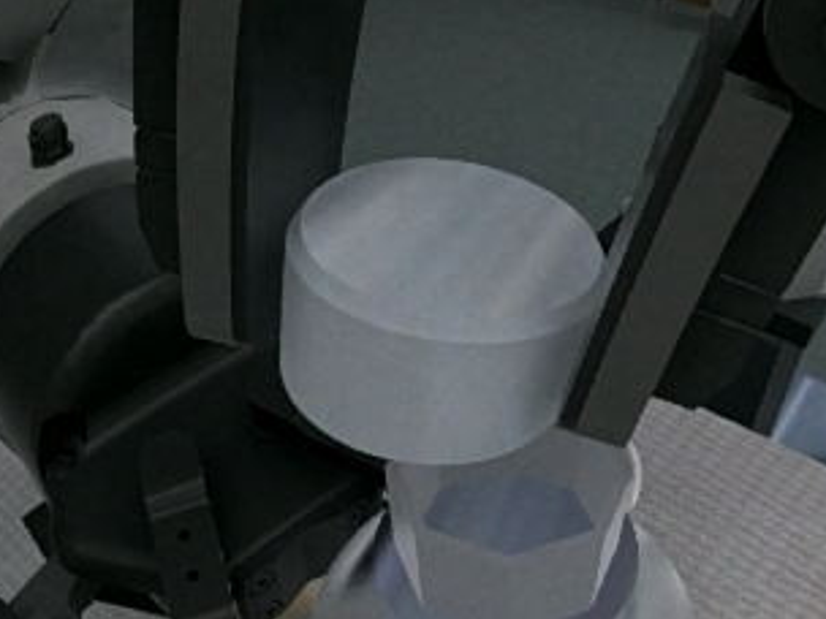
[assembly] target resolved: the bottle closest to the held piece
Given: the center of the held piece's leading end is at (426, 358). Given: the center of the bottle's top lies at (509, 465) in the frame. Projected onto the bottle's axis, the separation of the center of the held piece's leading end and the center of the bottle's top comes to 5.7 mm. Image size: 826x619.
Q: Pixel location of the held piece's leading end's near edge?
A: (420, 465)
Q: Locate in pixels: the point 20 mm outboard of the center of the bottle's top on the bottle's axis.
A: (519, 309)
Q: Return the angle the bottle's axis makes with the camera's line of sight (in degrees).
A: 43°
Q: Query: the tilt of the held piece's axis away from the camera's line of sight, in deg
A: 50°
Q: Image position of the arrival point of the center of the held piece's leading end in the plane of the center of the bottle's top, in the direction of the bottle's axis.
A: (427, 397)
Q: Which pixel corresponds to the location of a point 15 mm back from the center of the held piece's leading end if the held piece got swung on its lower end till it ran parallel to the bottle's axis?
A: (423, 238)
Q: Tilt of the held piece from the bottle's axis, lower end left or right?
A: left
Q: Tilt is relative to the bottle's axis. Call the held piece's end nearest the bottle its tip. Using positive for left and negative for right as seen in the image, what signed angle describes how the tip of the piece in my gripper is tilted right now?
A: 10°
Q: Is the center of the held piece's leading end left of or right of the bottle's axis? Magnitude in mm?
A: left, 8.8 mm
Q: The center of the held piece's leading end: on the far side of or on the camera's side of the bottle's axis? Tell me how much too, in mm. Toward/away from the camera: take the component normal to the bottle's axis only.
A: far side, 10.9 mm
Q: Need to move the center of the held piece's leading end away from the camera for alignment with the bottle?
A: no
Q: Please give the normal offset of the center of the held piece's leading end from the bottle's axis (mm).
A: 14.0 mm
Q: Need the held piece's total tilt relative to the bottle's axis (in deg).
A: 10°
